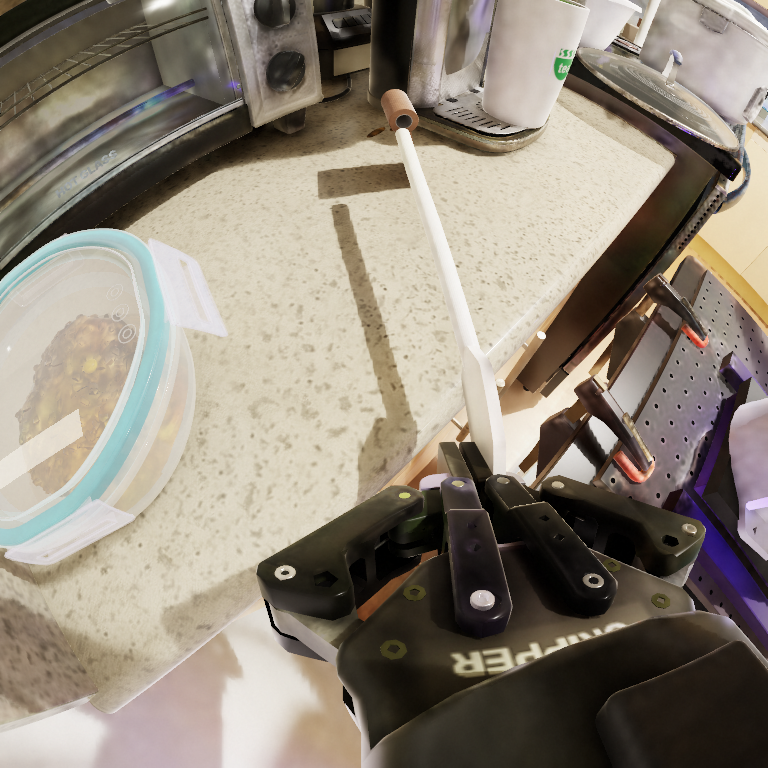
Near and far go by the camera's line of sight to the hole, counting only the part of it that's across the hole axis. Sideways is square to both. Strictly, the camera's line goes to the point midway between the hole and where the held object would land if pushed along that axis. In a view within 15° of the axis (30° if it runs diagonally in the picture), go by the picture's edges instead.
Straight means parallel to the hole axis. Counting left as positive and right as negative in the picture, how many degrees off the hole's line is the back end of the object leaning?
4.0°
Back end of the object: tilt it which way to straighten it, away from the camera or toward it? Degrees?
Toward the camera, 5.1°
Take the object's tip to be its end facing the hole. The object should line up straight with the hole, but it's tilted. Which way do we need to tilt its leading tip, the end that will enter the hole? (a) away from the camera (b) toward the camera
a
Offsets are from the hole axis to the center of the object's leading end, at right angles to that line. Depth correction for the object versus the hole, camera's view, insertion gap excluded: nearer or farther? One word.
nearer
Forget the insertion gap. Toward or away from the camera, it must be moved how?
Toward the camera
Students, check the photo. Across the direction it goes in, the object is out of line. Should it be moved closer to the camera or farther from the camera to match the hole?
Closer
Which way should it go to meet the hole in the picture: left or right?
Right
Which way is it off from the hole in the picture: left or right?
Left
